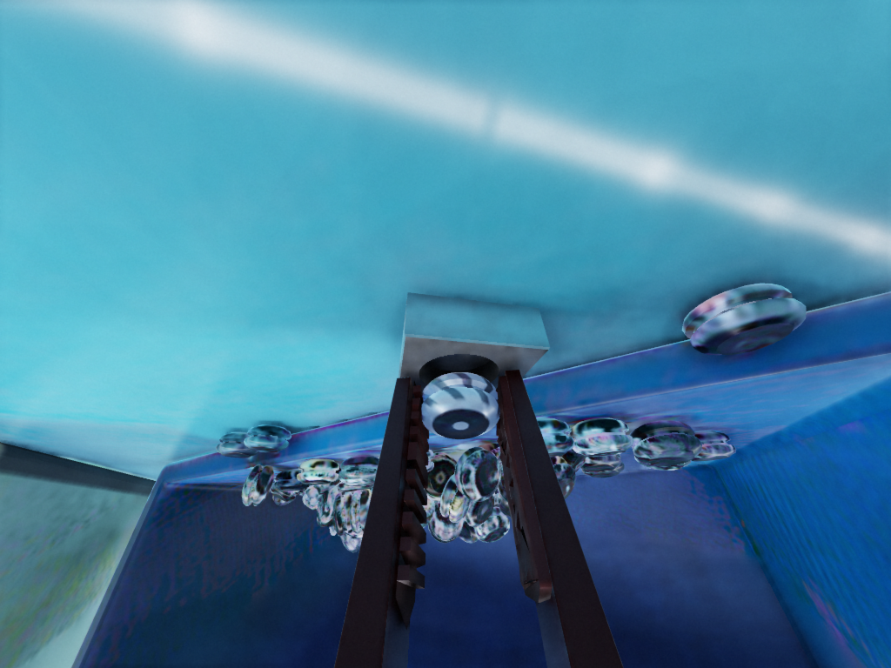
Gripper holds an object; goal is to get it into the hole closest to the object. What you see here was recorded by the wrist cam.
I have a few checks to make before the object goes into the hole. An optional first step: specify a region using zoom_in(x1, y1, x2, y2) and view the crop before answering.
zoom_in(390, 310, 540, 460)
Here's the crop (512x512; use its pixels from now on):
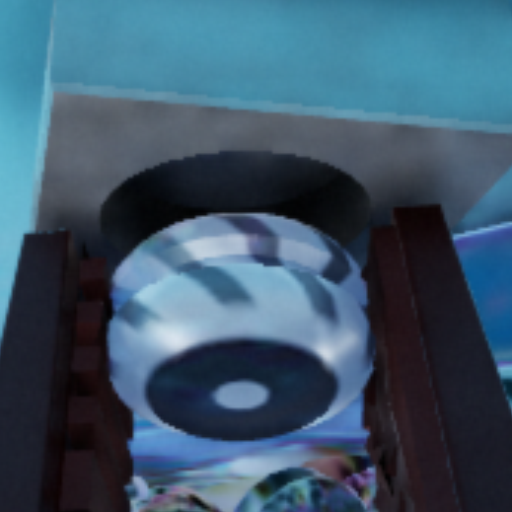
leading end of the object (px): [235, 273]
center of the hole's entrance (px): [235, 221]
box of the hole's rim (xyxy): [98, 151, 371, 276]
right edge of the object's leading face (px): [346, 267]
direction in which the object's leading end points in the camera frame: [-0.01, -0.67, 0.74]
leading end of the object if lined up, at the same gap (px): [236, 245]
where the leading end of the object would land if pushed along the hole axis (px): [233, 249]
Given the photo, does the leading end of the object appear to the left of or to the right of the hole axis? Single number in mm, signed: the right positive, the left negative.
0
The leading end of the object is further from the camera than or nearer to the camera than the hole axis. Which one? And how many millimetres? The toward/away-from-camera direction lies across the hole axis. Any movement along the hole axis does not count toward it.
6 mm further
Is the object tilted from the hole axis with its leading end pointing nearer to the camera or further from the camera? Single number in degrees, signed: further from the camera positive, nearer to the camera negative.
13
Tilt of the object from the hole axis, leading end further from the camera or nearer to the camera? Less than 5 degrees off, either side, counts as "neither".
further
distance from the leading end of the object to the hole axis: 6 mm
